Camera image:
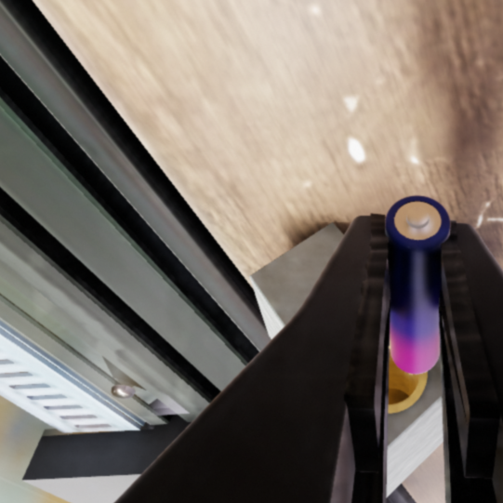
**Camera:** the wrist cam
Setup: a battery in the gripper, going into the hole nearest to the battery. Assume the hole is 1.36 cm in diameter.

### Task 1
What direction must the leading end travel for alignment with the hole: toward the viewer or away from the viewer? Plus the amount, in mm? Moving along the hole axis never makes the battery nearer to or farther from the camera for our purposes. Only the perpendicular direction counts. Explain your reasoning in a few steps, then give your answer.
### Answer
Leading end at [415, 350], hole at [389, 371]
Gap along the axis ≈ 11.5 mm
Pushed straight in, it lands at [414, 373]
Its miss has a component of 2.8 px toward the viewer
Scale that way ≈ 4.75 px/mm
Offset = 2.8 / 4.75 = 0.6 mm
Final answer: Away, 0.6 mm
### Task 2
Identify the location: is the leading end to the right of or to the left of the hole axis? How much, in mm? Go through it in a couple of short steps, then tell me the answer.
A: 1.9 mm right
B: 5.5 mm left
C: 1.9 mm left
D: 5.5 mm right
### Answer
Leading end at [415, 350], hole at [389, 371]
Gap along the axis ≈ 11.5 mm
Pushed straight in, it lands at [414, 373]
Its miss has a component of 25.2 px to the right
Scale that way ≈ 4.57 px/mm
Offset = 25.2 / 4.57 = 5.5 mm
Final answer: D
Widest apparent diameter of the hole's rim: 65 px
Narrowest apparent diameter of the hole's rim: 62 px
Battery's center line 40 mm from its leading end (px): [417, 233]
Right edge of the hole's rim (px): [420, 371]
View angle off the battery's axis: 25°
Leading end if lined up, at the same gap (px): [388, 347]
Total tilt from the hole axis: 1°
